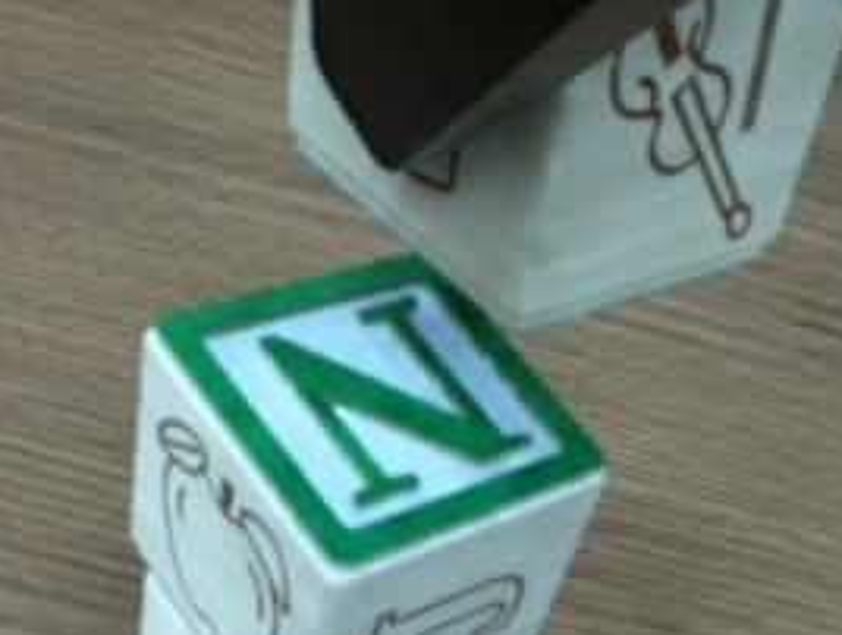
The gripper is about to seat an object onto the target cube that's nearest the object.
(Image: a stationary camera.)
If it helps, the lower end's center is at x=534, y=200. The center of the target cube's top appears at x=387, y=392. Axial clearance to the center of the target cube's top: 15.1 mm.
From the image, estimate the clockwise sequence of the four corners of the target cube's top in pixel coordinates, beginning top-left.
x=146, y=317, x=428, y=246, x=613, y=462, x=337, y=569
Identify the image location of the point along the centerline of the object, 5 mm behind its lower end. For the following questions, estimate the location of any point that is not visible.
x=545, y=143
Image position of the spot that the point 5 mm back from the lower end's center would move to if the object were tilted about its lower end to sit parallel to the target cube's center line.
x=550, y=149
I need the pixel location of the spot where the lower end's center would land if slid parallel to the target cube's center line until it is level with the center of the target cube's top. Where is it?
x=490, y=336
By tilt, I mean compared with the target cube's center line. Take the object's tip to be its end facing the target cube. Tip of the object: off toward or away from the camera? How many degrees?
Toward, 7°
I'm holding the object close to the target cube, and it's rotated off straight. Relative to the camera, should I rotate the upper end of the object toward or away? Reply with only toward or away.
toward
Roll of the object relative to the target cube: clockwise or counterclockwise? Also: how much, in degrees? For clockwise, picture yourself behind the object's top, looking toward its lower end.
counterclockwise, 2 degrees
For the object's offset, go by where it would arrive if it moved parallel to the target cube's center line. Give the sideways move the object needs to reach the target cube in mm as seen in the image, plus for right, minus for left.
-7 mm
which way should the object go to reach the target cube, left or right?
left
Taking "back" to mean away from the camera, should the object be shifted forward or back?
forward
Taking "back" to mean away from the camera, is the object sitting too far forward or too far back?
too far back
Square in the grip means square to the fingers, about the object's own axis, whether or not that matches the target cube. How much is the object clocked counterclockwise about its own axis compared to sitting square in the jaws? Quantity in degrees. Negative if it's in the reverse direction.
-1
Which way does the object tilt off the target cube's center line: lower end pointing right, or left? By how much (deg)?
right, 6 degrees
